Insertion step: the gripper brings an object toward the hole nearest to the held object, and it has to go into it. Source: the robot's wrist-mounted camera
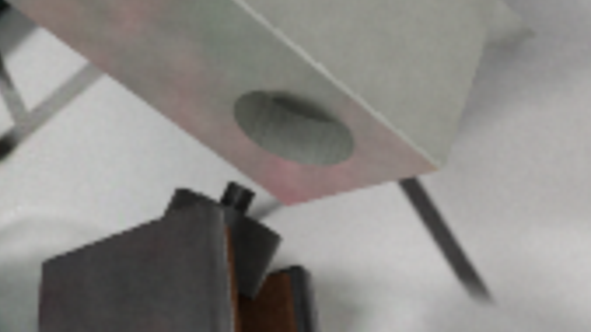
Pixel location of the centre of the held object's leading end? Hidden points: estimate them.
(242, 187)
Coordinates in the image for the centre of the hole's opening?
(293, 129)
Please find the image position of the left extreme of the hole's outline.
(233, 105)
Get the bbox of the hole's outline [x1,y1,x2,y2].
[233, 89, 354, 166]
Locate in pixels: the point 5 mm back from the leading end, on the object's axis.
(225, 220)
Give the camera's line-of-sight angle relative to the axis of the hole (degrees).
60
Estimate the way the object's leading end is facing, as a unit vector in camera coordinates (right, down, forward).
[0.45, -0.89, 0.12]
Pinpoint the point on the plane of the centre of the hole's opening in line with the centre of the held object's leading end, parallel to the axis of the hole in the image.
(267, 128)
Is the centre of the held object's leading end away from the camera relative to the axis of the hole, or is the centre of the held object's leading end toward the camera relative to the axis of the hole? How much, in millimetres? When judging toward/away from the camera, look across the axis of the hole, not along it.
2.2 mm away
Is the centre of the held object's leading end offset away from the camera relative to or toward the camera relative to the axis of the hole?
Away
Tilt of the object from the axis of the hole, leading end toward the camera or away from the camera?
Toward
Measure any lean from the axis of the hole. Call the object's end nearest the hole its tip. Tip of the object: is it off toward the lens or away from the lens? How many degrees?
Toward the lens, 17°
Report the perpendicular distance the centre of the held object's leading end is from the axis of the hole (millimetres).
4.0
